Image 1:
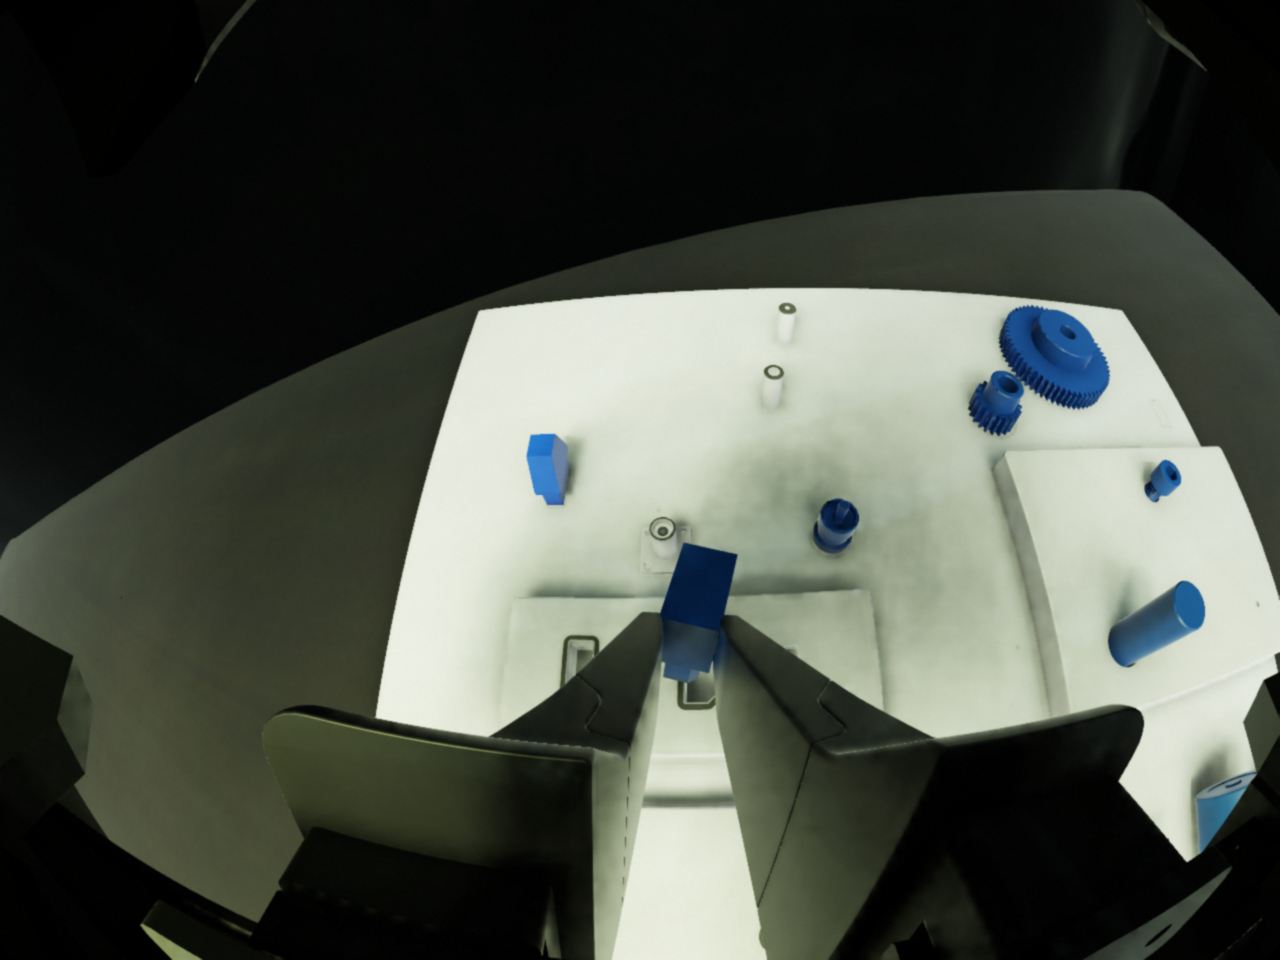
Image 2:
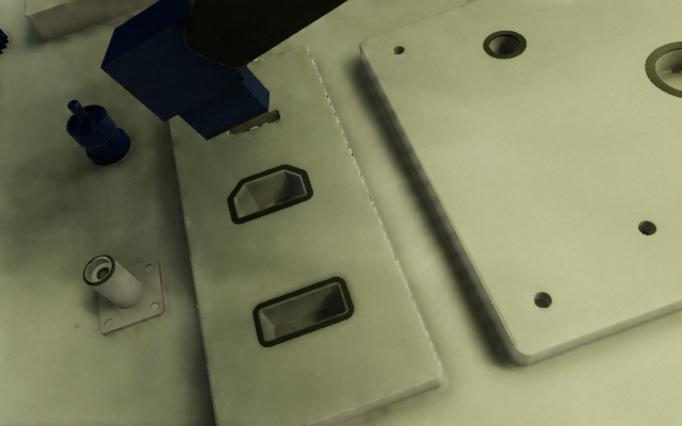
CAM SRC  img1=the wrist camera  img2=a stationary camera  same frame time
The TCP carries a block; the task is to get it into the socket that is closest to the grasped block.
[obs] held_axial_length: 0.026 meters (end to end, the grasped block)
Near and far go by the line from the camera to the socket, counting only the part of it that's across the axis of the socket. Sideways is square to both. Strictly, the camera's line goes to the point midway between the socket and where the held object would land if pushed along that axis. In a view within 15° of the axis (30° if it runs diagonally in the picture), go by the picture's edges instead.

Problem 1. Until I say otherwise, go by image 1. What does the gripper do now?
Tilt the block's top 8.2° left and 17.8° down in the image, pivoting on its bottom. Move the block 3.3 mm right and 2.2 mm up in the image. Then slide it straight in.
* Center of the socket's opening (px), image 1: (702, 671)
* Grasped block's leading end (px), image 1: (687, 652)
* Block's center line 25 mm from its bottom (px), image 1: (700, 587)
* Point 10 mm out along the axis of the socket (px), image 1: (702, 664)
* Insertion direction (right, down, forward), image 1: [0.12, 0.53, 0.84]
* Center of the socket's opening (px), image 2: (268, 191)
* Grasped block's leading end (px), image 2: (238, 113)
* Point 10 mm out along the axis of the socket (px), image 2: (257, 169)
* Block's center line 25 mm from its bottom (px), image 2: (152, 27)
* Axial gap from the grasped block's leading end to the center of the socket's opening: 32.9 mm
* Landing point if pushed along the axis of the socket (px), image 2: (278, 197)
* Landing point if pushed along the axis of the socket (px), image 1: (691, 679)

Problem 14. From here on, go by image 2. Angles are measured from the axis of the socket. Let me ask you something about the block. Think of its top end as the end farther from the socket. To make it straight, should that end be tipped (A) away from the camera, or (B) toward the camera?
B

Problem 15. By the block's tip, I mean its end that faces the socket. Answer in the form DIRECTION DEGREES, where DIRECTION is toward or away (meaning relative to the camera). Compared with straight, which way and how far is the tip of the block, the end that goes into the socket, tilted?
toward 10.5
